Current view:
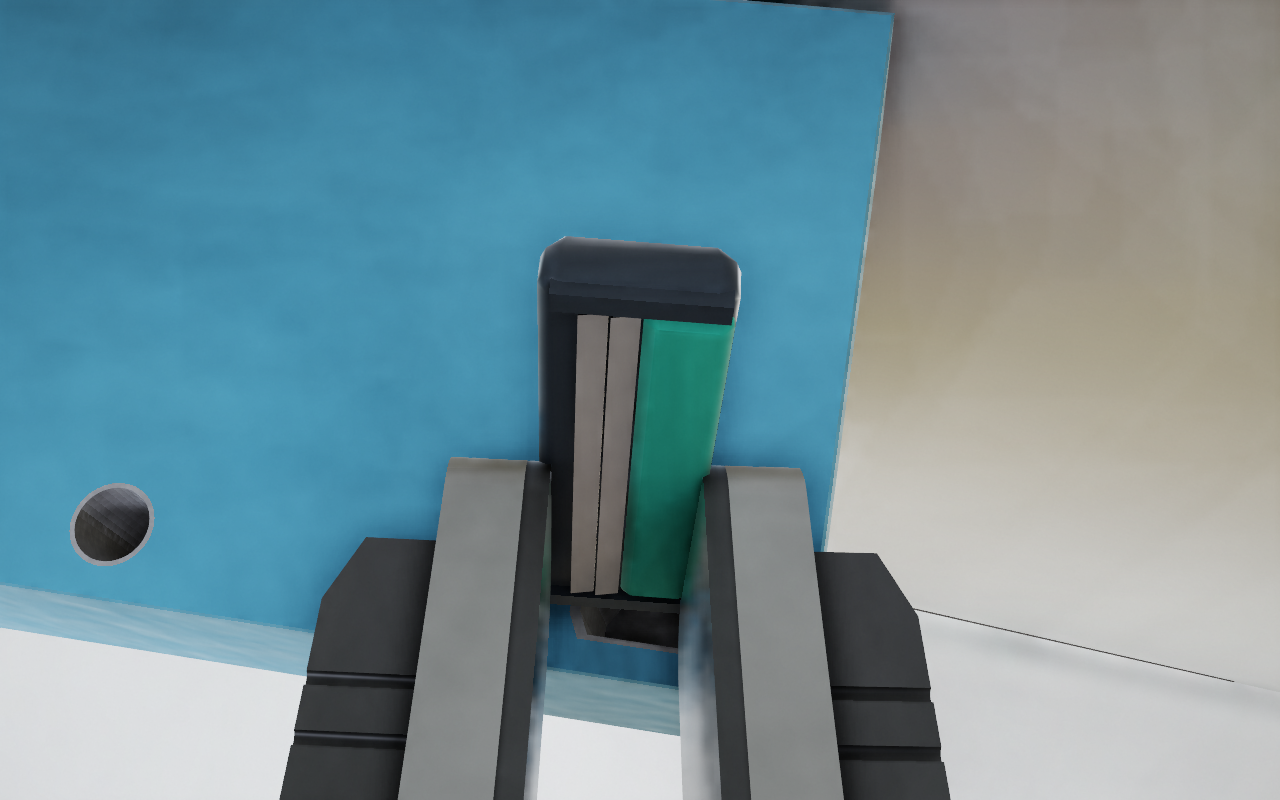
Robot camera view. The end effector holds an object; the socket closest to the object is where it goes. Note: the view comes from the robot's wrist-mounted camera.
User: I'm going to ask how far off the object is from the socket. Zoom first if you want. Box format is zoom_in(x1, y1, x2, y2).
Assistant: zoom_in(320, 140, 890, 710)
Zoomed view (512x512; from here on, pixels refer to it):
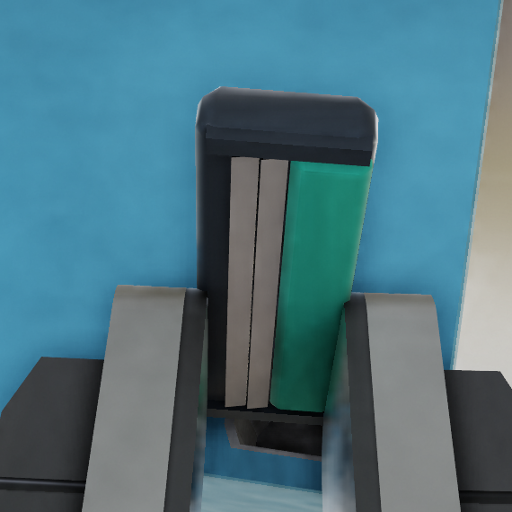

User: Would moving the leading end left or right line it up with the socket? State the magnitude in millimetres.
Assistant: 2.9 mm right

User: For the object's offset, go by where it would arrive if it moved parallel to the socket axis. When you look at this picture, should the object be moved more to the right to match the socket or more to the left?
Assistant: right

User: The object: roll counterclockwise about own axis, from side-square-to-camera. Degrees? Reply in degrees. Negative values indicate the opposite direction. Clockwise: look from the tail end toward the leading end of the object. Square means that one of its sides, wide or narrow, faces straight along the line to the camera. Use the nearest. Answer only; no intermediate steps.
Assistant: 0.3

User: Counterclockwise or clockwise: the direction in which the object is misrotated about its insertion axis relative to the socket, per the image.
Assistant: counterclockwise

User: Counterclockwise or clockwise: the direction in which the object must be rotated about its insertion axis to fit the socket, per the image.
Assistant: clockwise

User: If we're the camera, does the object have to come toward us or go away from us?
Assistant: toward us

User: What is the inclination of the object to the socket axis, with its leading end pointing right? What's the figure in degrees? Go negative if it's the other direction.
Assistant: -11.1

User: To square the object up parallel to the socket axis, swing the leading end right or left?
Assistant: Right

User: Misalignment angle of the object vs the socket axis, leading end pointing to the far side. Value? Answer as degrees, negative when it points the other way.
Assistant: -8.0

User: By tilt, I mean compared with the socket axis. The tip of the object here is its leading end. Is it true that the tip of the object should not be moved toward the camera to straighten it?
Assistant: Yes
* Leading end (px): (265, 397)
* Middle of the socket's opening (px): (308, 417)
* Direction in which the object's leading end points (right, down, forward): [-0.05, 0.55, 0.83]
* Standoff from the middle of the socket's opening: 5.0 mm
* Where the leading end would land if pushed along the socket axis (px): (271, 412)
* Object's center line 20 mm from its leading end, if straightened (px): (235, 322)
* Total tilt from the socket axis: 13.6°
